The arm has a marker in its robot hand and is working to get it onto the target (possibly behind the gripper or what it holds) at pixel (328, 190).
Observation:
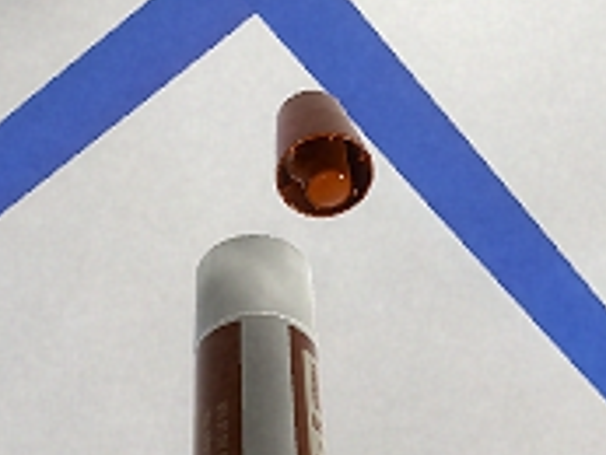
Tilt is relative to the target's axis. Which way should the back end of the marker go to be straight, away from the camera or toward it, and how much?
Toward the camera, 8 degrees.
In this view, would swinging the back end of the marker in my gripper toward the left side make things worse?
Yes
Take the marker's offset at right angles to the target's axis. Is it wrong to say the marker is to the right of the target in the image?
Yes
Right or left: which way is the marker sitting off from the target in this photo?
left
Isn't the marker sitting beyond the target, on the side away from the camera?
No
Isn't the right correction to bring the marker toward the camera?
No
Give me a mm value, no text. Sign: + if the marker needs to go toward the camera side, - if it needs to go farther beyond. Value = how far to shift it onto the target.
-10.3
